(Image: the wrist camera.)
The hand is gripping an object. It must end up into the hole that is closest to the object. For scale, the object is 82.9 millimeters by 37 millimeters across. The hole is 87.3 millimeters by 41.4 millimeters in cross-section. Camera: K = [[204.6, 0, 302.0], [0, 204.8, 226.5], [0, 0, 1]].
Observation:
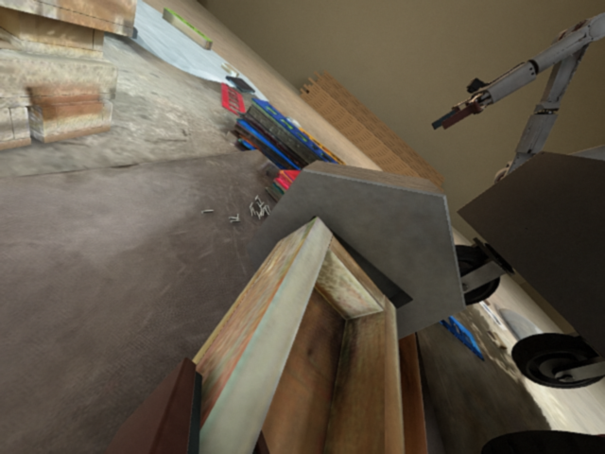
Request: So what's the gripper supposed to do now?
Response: Swing the object's back end 7° toward the camera, pivoting on its leading end. Turn it 12° counterclockwise, as seen from its back end. Move the object 4 mm right and 4 mm away from the camera. Then slide it straight in.
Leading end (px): [336, 274]
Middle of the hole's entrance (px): [343, 274]
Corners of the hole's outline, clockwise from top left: [314, 215], [414, 299], [368, 324], [280, 252]
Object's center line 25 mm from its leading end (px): [328, 305]
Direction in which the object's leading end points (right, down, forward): [0.32, -0.51, 0.80]
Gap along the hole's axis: 7 mm
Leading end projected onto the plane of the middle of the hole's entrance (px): [338, 268]
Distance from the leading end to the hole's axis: 6 mm
